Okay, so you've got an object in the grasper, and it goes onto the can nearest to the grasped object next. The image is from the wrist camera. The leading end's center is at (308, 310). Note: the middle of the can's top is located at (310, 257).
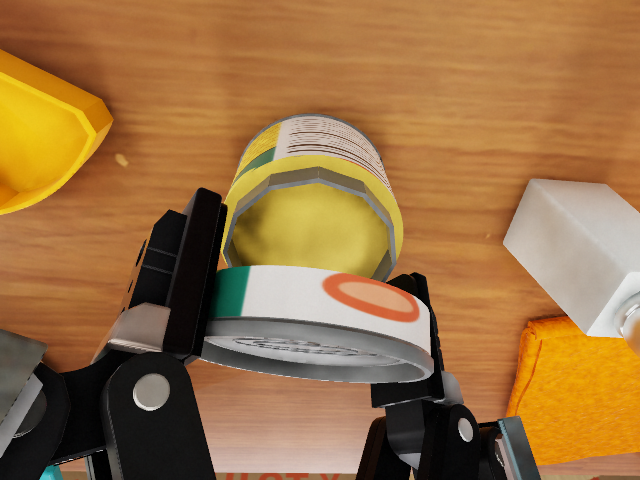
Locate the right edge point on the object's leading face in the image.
(424, 323)

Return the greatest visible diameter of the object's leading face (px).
240

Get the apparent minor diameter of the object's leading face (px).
67

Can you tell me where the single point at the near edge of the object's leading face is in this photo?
(299, 266)

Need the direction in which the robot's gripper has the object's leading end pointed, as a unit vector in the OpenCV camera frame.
[0.10, -0.89, 0.44]

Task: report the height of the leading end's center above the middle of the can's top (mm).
23.5

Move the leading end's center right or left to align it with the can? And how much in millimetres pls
0.3 mm right

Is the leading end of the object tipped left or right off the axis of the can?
Right

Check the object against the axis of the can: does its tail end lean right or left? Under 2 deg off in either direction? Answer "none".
Left

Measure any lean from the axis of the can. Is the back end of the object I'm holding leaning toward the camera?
No.

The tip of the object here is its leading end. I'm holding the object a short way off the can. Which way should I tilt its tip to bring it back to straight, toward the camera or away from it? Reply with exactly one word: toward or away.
away
